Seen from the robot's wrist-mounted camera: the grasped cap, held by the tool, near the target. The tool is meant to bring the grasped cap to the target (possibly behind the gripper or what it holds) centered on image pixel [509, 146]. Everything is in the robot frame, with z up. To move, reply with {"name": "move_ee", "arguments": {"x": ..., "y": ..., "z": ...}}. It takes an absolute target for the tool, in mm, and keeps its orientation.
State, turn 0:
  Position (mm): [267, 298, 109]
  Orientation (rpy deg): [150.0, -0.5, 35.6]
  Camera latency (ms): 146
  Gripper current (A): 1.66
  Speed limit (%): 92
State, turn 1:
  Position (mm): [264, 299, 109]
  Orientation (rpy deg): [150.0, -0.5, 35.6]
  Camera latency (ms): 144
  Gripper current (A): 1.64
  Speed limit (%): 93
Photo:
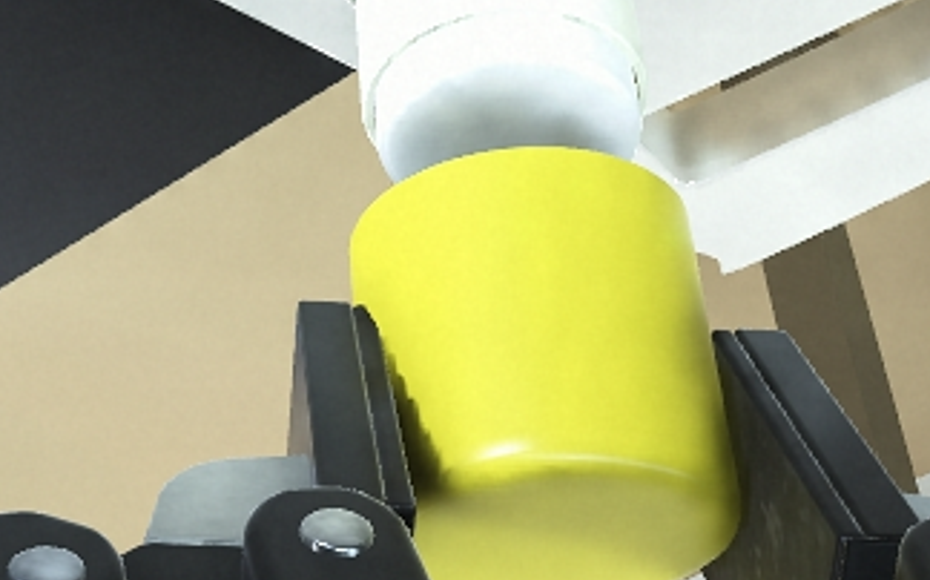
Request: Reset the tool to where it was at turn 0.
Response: {"name": "move_ee", "arguments": {"x": 267, "y": 298, "z": 109}}
